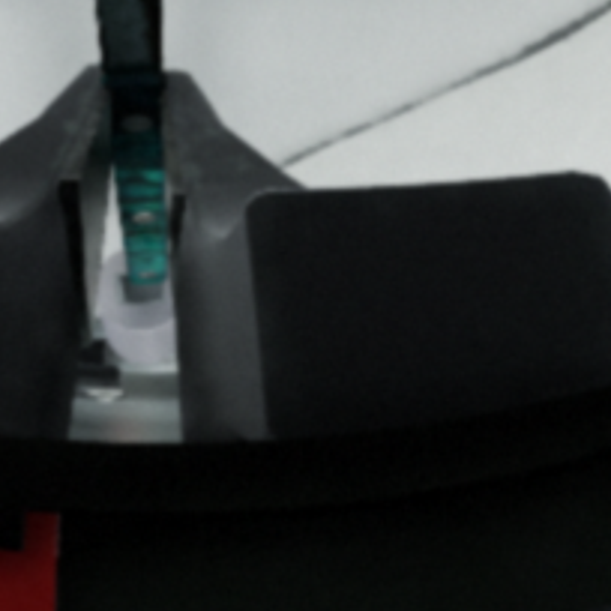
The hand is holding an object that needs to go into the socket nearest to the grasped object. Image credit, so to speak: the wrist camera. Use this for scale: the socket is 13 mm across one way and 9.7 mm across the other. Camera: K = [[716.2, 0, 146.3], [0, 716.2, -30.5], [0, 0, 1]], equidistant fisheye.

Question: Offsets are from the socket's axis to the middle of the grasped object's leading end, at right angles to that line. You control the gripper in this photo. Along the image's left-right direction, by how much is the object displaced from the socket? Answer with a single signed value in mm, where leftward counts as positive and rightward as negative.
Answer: -3 mm

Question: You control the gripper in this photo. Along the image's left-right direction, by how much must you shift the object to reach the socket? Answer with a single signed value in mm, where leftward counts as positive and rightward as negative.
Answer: +3 mm

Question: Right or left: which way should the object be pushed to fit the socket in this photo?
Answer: It should be pushed to the left.

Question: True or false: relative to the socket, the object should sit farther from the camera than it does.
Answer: False

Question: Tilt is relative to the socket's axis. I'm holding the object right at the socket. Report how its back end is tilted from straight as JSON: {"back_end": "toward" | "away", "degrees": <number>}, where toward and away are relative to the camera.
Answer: {"back_end": "toward", "degrees": 2}
